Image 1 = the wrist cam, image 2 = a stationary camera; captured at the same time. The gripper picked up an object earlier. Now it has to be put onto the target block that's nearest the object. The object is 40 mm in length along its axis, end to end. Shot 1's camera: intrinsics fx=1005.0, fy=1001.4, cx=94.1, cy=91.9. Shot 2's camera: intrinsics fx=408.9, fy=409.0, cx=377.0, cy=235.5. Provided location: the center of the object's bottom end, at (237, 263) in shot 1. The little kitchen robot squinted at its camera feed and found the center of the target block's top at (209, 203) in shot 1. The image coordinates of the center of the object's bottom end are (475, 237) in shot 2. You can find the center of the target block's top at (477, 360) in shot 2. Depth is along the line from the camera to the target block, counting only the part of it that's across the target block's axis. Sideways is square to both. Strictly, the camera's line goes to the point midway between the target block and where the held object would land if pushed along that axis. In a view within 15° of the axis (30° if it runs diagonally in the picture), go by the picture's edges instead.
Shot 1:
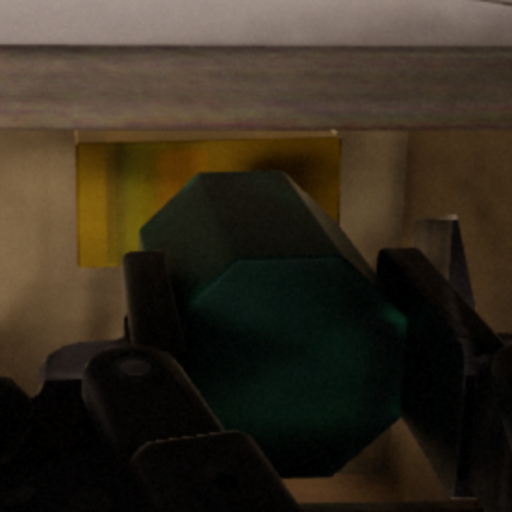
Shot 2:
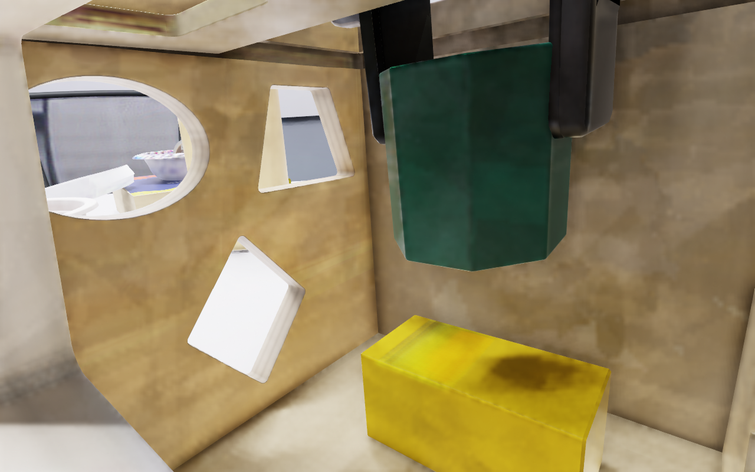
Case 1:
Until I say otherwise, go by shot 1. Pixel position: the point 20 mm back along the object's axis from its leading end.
(256, 311)
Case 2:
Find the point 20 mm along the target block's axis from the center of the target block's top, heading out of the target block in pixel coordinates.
(223, 230)
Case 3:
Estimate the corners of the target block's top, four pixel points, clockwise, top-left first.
(74, 142), (343, 136), (339, 263), (77, 269)
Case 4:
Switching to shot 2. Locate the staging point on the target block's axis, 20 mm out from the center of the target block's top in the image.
(478, 290)
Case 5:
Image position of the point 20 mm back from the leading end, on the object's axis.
(472, 154)
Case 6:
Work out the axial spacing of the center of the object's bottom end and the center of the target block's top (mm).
35
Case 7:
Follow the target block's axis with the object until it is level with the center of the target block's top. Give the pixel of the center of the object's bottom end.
(475, 364)
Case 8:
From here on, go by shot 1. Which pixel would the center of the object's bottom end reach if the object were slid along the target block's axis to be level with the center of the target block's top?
(210, 212)
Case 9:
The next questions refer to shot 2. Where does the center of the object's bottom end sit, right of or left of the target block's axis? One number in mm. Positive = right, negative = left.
-1
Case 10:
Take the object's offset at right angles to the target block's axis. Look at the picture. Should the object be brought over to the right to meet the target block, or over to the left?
right
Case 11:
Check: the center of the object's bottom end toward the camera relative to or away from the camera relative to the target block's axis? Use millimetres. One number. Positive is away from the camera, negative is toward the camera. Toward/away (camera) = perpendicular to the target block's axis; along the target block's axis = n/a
-2
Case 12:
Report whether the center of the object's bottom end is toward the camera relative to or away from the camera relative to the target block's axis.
Toward
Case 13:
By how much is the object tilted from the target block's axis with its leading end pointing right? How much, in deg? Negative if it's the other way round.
2.2
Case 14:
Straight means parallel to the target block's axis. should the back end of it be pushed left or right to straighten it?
right
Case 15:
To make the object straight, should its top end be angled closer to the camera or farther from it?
It should be angled farther from the camera.
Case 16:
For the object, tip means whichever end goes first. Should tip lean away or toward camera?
toward
